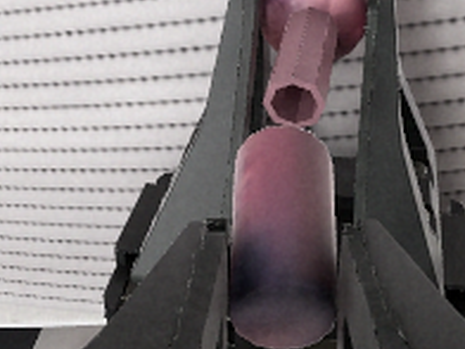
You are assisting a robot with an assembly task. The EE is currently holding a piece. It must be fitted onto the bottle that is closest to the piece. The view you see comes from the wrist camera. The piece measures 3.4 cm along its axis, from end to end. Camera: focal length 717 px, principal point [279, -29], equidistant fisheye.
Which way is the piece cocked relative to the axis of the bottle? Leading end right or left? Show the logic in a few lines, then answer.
Leading end at [283, 162]
30 mm back along its center line: [283, 300]
If it were straight, that would be at [251, 302]
The difference has a component of 29.9 px right
At about 7.52 px/mm, that's 29.9 / 7.52 = 4.0 mm
Its tail end leans asin(4.0 / 30) = 8° that way, so its leading end points left
=> left
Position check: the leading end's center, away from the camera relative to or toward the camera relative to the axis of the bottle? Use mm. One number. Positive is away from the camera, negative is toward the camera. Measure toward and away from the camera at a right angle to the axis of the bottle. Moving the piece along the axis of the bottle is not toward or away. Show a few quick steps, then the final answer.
Leading end at [283, 162], bottle at [294, 104]
Gap along the axis ≈ 23.5 mm
Pushed straight on, it lands at [300, 84]
Its miss has a component of 20.6 px toward the camera
Scale that way ≈ 4.19 px/mm
Offset = 20.6 / 4.19 = 4.9 mm
=> -4.9
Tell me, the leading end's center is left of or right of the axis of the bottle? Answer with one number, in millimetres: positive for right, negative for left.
0.4
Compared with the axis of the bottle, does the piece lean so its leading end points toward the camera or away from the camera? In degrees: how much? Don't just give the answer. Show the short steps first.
If it were straight, the piece would be seen about 41° from end-on
It's seen about 39° from end-on
Its tail end leans 41 - 39 = 2° toward the camera, so its leading end points away from the camera
=> away, 2 degrees
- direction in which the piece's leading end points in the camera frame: [0.01, -0.39, 0.92]
